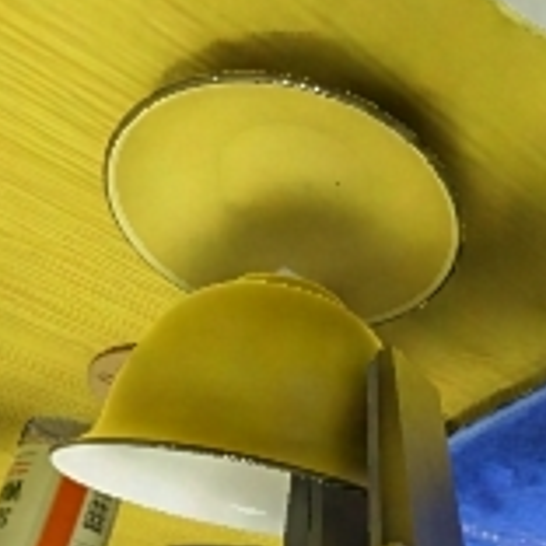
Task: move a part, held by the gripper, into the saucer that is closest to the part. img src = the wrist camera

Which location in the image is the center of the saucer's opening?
(283, 232)
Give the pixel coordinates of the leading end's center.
(287, 305)
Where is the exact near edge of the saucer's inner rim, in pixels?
(312, 94)
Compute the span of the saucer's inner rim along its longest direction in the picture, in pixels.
350
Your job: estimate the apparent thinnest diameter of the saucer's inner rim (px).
230
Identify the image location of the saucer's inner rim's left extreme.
(111, 189)
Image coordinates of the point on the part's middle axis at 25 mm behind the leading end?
(267, 388)
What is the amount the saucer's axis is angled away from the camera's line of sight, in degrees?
50
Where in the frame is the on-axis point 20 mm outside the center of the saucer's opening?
(268, 293)
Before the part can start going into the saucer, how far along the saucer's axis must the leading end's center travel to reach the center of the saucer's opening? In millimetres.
12.3 mm
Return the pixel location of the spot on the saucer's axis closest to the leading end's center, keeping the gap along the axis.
(274, 269)
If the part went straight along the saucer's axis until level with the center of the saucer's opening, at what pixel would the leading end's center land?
(295, 270)
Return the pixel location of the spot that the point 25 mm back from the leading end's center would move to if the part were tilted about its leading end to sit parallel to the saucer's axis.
(270, 383)
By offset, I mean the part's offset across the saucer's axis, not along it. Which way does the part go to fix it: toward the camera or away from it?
Toward the camera, 14.5 mm.
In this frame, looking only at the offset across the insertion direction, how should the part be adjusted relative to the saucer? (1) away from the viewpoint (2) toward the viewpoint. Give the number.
2
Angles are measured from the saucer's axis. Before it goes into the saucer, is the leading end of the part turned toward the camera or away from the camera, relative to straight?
toward
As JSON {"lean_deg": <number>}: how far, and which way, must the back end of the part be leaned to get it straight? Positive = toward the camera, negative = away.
{"lean_deg": 8}
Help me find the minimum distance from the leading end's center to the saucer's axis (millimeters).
15.5
